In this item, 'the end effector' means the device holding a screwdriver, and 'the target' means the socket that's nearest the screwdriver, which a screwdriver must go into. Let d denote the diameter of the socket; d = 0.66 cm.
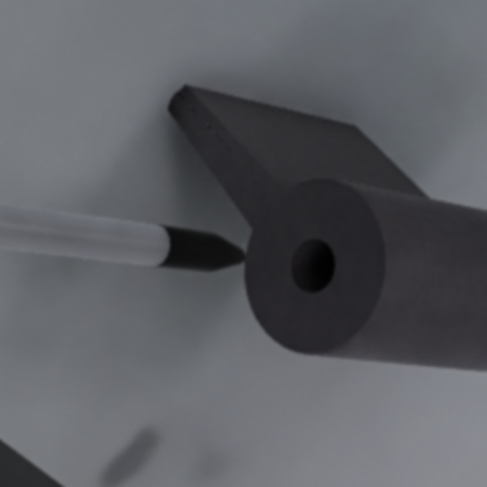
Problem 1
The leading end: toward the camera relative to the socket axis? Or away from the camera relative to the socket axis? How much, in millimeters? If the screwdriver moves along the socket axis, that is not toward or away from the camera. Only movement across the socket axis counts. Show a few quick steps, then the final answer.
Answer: Leading end at [241, 256], socket at [312, 265]
Gap along the axis ≈ 21.4 mm
Pushed straight in, it lands at [353, 273]
Its miss has a component of 40.8 px toward the camera
Scale that way ≈ 6.75 px/mm
Offset = 40.8 / 6.75 = 6.0 mm
Final answer: 6.0 mm toward
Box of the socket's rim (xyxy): [291, 239, 335, 292]
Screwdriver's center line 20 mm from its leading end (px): [122, 241]
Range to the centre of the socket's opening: 24.5 cm
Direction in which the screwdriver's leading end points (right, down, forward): [0.65, 0.10, 0.75]
